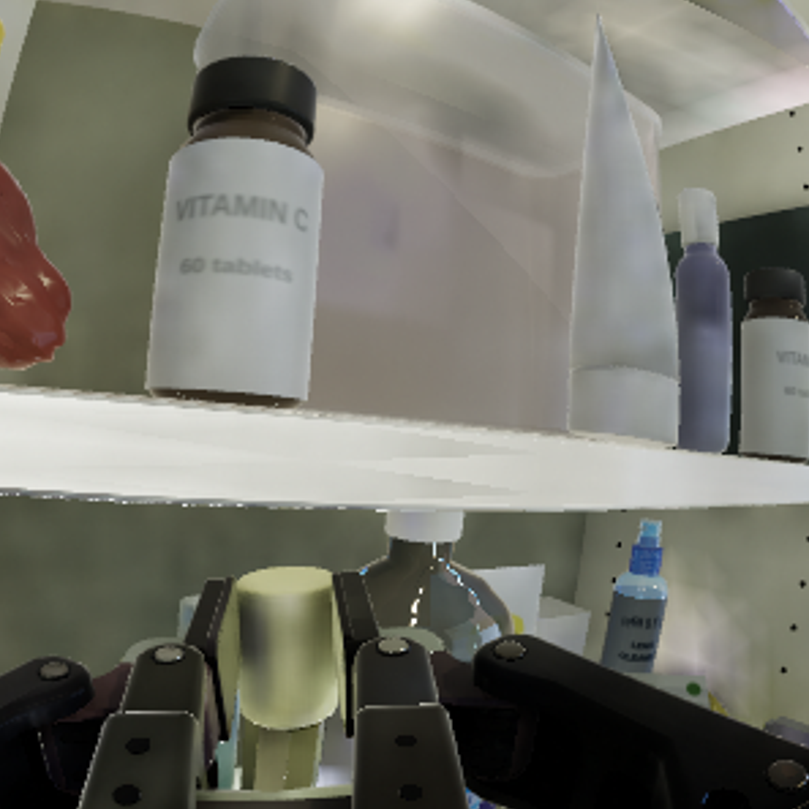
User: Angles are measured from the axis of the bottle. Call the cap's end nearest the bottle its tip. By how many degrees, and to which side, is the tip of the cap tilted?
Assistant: 7° to the right
